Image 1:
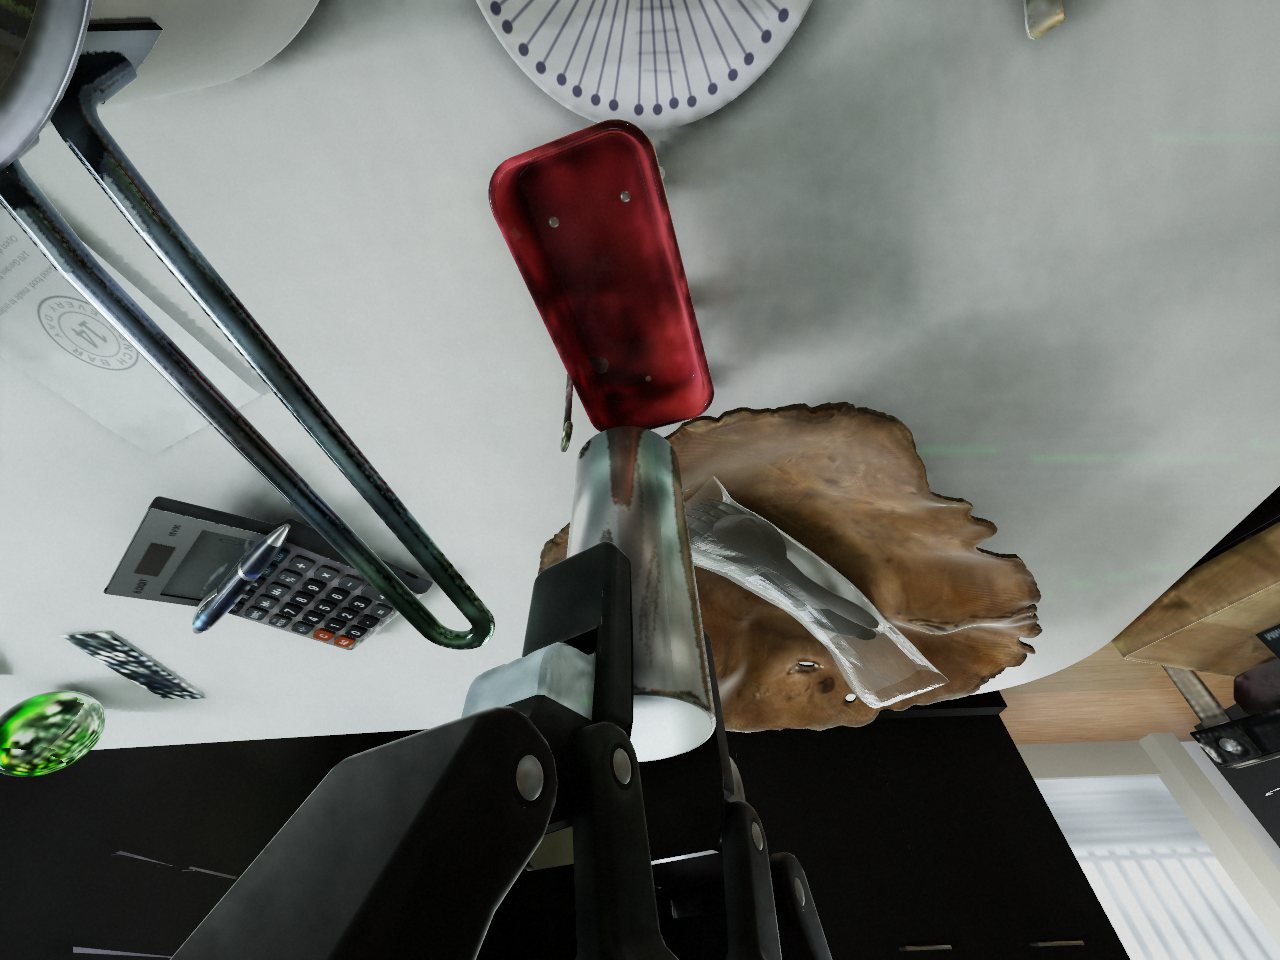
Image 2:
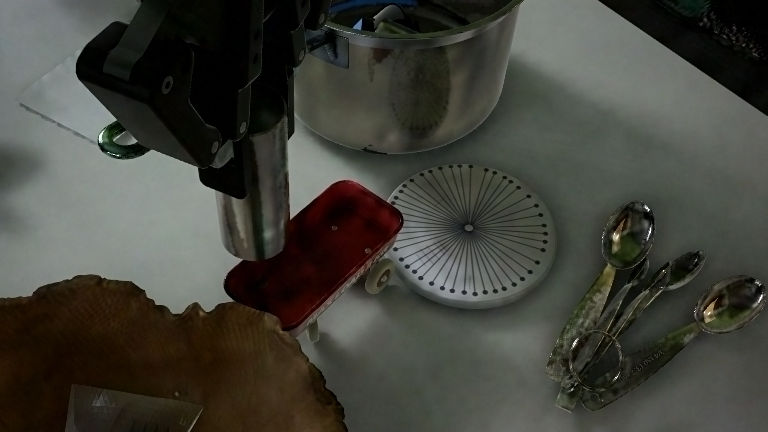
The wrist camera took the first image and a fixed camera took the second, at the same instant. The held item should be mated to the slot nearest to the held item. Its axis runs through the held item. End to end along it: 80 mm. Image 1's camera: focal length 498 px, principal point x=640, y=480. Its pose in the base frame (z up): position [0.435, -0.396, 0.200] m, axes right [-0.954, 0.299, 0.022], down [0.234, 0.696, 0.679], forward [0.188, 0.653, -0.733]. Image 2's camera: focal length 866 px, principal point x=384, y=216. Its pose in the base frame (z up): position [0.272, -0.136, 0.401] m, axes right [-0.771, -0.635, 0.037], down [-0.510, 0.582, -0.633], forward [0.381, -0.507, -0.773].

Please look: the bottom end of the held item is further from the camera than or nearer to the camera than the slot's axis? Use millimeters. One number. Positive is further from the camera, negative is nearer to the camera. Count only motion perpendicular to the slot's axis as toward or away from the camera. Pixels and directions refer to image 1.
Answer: 33.3
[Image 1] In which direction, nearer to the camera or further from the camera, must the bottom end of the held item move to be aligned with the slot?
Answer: Nearer
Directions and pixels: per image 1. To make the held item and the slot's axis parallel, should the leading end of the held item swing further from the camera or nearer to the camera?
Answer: Nearer
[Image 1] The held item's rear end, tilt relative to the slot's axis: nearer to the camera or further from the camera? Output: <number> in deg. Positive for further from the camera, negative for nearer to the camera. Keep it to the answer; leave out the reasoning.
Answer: -2
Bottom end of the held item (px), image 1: x=627, y=467
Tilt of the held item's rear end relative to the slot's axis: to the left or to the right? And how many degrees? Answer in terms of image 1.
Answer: Right, 1 degree
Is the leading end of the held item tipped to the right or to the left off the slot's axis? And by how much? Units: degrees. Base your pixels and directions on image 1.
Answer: Left, 1 degree
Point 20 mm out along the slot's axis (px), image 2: x=315, y=225
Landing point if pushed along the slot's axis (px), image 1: x=627, y=399
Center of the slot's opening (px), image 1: x=617, y=313
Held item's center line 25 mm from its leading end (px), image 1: x=628, y=524
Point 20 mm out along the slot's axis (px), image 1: x=616, y=342
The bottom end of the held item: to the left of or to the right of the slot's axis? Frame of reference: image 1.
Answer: Right
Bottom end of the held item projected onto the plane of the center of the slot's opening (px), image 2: x=261, y=280
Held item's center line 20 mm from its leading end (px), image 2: x=253, y=206
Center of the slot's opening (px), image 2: x=316, y=249
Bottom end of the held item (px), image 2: x=255, y=233
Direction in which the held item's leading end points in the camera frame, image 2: [-0.07, 0.64, 0.77]
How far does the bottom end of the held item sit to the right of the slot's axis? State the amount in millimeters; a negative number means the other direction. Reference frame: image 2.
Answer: -29.0
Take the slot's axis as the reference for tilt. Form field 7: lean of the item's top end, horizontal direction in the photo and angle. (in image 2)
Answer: Right, 2°
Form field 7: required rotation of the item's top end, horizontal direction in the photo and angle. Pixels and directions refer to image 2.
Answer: Left, 2°
